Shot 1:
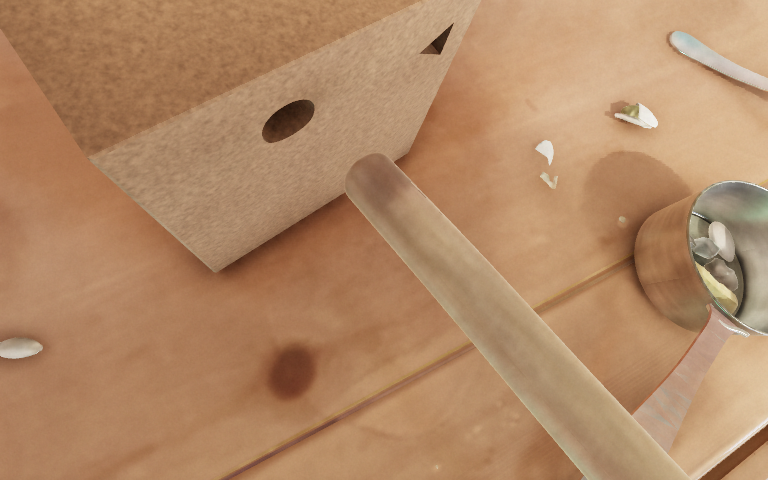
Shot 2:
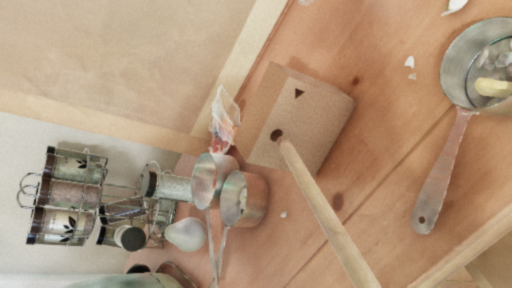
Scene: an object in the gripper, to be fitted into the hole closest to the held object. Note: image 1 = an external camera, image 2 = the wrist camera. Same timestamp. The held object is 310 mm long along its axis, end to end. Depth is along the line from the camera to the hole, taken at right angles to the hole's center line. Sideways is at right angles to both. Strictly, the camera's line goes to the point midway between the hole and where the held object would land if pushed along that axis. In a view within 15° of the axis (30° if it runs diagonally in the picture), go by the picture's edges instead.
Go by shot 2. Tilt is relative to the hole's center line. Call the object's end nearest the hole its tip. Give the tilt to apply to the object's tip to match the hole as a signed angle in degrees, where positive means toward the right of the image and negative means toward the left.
-5°
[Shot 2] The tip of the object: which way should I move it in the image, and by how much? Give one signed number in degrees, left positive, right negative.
5°
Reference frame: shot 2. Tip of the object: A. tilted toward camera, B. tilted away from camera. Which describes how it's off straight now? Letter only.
B
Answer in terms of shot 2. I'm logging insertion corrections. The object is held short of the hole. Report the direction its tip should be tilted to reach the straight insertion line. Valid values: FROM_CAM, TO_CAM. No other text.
TO_CAM
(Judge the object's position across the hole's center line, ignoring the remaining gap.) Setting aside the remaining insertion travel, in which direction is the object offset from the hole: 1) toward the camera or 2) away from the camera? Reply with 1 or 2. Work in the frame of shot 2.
1
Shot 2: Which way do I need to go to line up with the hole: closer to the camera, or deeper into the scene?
Deeper into the scene.
